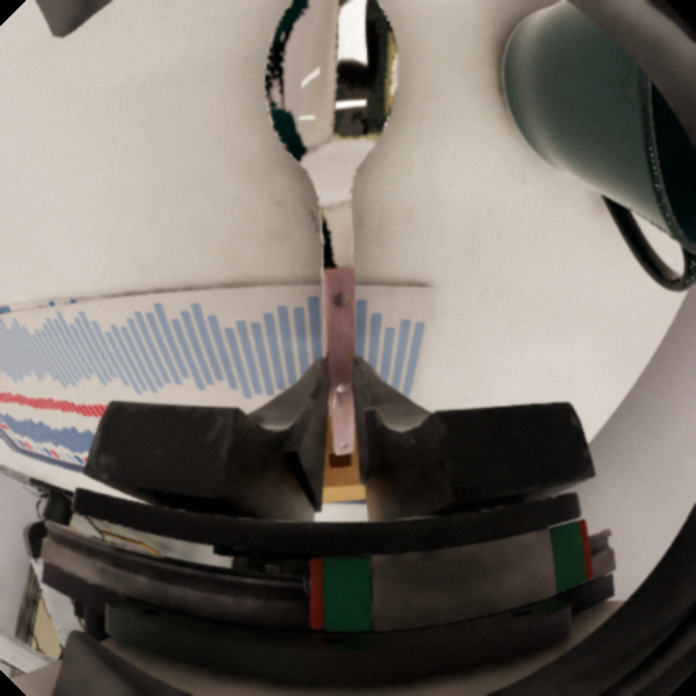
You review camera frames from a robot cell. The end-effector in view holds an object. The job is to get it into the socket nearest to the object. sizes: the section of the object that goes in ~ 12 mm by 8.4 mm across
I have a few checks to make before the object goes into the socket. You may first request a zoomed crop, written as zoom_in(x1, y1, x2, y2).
zoom_in(260, 380, 400, 520)
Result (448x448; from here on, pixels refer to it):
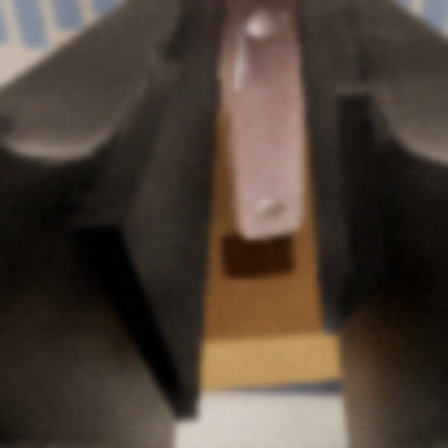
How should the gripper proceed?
Tilt the object's tail end 3 deg to the near side, pivoting on its leading end. Roll it 8 deg clockwise, as seen from its tail end. Shift the object 1.9 mm left. Then guide it straight in.
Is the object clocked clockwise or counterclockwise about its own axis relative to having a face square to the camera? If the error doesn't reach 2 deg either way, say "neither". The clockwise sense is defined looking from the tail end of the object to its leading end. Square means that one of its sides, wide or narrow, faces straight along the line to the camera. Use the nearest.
Counterclockwise
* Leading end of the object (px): (267, 225)
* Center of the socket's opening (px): (257, 254)
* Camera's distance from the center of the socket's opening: 20.5 cm
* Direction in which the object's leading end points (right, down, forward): [0.01, 0.79, 0.61]
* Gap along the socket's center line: 10.4 mm
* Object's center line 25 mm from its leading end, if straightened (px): (266, 147)
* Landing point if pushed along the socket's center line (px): (267, 252)
